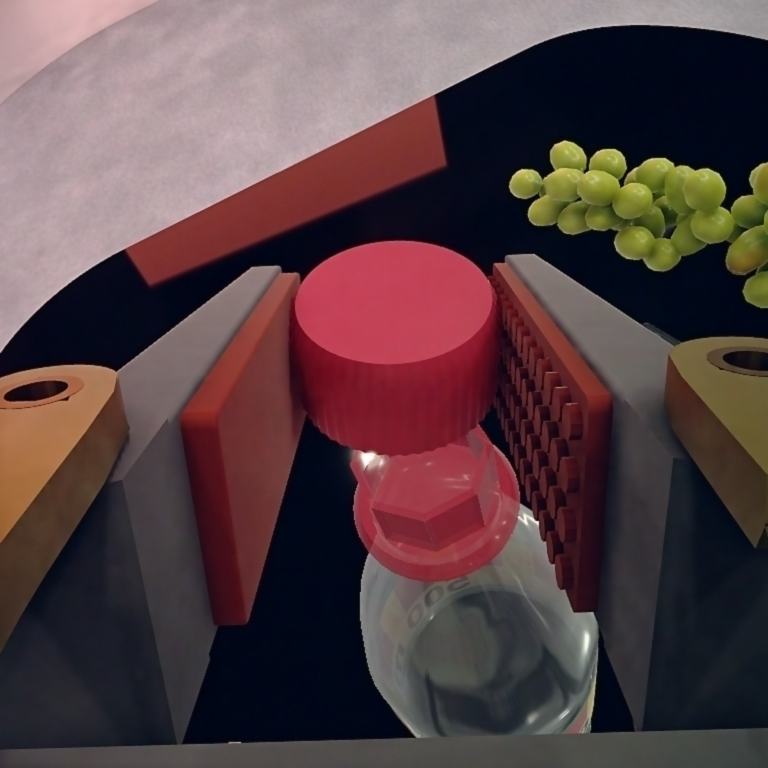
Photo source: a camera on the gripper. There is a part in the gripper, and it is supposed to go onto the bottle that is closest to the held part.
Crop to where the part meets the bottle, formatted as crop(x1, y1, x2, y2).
crop(200, 200, 560, 560)
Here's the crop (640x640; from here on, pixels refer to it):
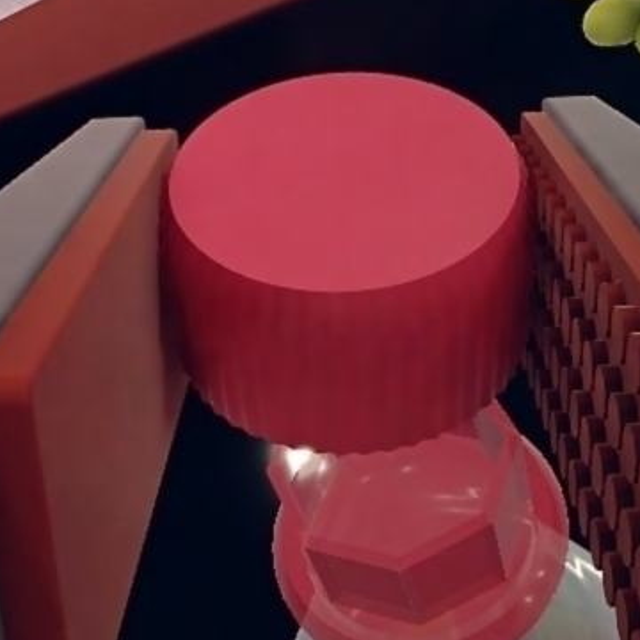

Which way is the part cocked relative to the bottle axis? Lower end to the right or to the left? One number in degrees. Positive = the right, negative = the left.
-10.8

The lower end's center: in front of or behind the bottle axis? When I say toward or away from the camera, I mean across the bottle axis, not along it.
behind

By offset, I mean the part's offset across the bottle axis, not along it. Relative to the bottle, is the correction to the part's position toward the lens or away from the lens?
Toward the lens

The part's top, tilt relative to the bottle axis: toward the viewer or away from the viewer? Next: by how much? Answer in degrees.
away, 5.2°

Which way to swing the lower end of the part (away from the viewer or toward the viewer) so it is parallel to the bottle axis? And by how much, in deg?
away, 5.2°
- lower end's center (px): (351, 318)
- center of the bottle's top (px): (391, 453)
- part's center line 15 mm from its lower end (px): (343, 181)
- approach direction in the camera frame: [0.21, 0.59, 0.78]
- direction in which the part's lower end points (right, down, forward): [0.05, 0.70, 0.71]
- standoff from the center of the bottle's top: 19.0 mm
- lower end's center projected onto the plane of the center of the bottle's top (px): (389, 433)
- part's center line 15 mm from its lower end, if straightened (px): (312, 201)
